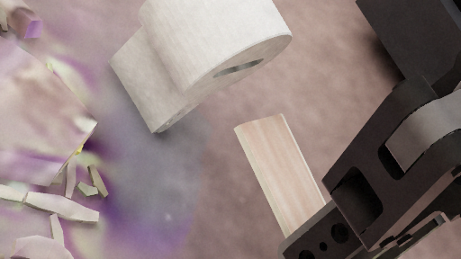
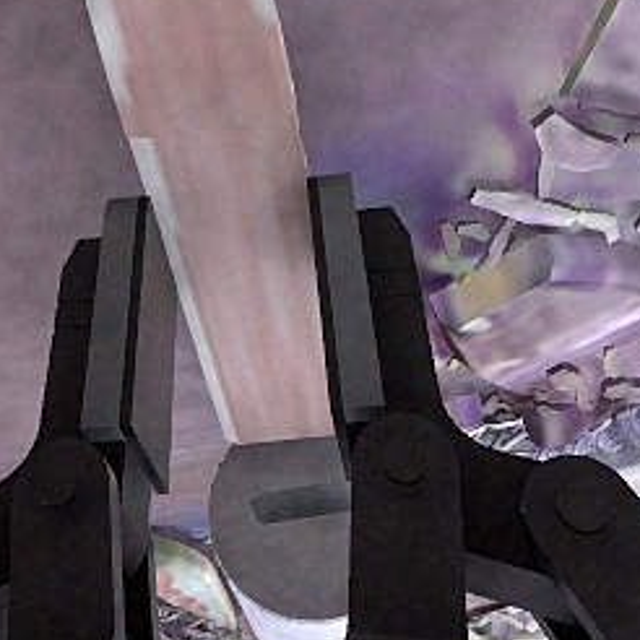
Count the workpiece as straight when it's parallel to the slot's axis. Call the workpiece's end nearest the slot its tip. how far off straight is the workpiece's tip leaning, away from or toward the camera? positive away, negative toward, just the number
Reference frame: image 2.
-3°
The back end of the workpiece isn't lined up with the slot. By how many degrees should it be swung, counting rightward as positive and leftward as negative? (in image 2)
-4°
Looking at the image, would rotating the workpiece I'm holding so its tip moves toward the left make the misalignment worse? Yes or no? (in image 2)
Yes
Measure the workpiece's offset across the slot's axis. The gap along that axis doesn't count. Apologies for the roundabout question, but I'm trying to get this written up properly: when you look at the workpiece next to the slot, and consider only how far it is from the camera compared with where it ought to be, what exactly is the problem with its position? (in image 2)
It's too far from the camera
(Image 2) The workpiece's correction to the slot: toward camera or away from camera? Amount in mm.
Toward camera, 4.4 mm.
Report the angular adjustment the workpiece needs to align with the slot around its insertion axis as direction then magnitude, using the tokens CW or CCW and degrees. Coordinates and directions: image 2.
CCW 2
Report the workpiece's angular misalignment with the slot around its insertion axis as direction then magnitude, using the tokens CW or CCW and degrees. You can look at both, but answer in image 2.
CW 2
